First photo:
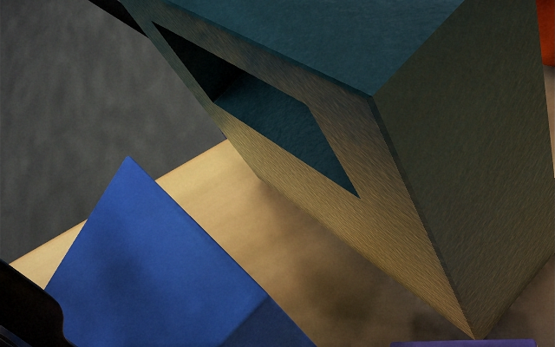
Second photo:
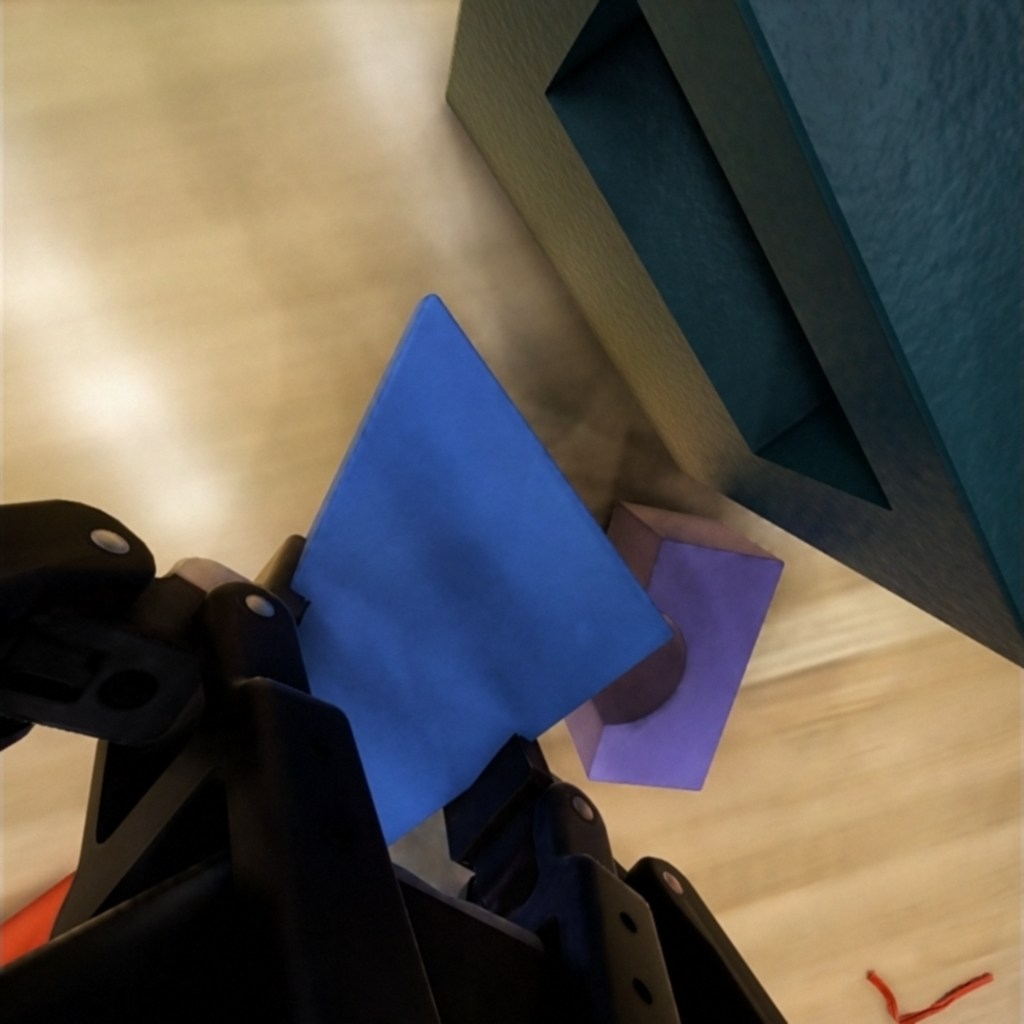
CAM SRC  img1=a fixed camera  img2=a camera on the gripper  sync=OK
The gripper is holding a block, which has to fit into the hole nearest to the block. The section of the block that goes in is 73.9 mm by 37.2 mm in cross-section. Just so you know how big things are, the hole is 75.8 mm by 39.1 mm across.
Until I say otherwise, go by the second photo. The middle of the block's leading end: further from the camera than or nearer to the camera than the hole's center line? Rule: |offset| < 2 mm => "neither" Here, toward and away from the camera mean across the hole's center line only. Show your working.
The second photo: leading end at (545, 460), hole at (708, 290)
The first photo: leading end at (219, 246), hole at (248, 103)
Let g be the gap along the axis, d the offset away from the second photo's camera, and s the offset downward in the second photo
s ≈ 6.6 mm
In the second photo it looks 40.5 mm out along the axis: 0.93 g + 0.37 d - 0.01 s = 40.5
In the first photo it looks 23.1 mm across the axis (down is positive): 0.92 d + 0.4 s = 23.1
Solving: g = 34.8 mm, d = 22.2 mm
Final answer: Further
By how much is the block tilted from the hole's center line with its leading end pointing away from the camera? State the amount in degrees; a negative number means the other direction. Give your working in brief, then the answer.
If it were straight, the block would be seen about 88° from end-on
It's seen about 86° from end-on
Its back end leans 88 - 86 = 2° nearer to the camera, so its leading end points further from the camera
Final answer: 2
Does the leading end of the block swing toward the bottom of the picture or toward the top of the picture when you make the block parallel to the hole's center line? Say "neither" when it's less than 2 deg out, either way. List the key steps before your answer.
Leading end at (545, 460)
50 mm back along its center line: (339, 613)
If it were straight, that would be at (342, 612)
The difference has a component of 0.8 px toward the top of the picture
At about 5.09 px/mm, that's 0.8 / 5.09 = 0.2 mm
Its back end leans asin(0.2 / 50) = 0° that way
Final answer: neither
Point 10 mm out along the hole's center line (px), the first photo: (223, 127)
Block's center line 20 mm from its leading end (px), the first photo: (167, 296)
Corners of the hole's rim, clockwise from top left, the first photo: (149, 19), (306, 104), (361, 199), (212, 102)
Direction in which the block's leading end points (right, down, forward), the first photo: [0.71, -0.69, 0.18]
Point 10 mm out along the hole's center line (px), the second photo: (655, 330)
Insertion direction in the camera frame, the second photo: [0.80, -0.60, -0.06]
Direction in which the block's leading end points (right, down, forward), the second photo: [0.80, -0.60, -0.03]
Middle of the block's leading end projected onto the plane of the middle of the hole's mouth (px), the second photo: (692, 350)
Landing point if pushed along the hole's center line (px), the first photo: (301, 160)
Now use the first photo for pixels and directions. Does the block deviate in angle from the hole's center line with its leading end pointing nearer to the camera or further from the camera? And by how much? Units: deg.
1 deg further
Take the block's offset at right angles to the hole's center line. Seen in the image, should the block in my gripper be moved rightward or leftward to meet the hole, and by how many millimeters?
Leftward, 22.8 mm
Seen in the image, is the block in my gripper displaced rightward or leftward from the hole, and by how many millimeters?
Rightward, 22.8 mm
